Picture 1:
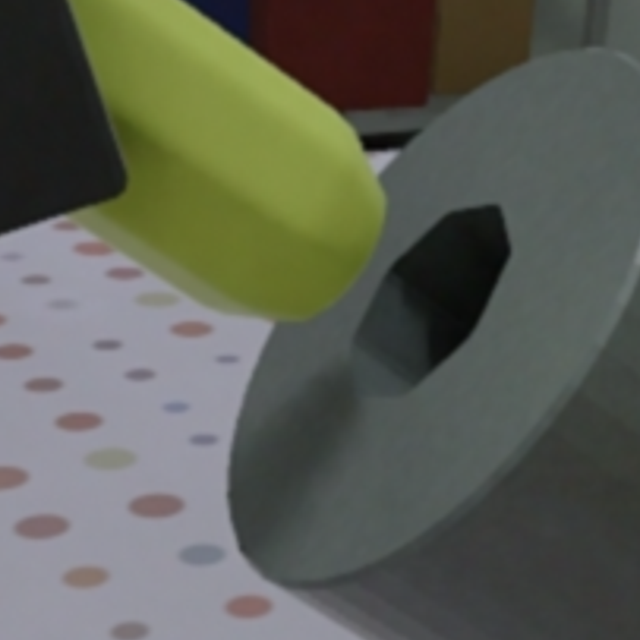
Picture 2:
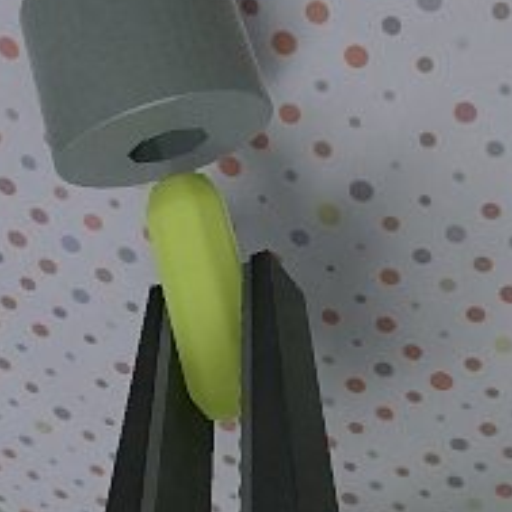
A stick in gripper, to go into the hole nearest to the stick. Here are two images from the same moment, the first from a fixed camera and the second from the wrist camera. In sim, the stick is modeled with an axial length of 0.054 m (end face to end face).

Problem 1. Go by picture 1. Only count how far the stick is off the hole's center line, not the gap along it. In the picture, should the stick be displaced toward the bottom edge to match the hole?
No
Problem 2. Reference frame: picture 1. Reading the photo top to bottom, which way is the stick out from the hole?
Toward the bottom
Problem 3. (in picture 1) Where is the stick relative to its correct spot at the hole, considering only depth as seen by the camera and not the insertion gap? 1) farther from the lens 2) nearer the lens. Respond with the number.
1
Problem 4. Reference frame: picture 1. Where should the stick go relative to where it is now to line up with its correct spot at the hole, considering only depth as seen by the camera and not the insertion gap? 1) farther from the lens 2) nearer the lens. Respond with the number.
2
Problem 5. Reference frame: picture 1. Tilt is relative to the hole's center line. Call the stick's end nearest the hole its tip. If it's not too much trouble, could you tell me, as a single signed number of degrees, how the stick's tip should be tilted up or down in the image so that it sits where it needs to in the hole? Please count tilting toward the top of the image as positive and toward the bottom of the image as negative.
-2°
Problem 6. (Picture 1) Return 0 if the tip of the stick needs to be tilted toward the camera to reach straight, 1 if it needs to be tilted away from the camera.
1
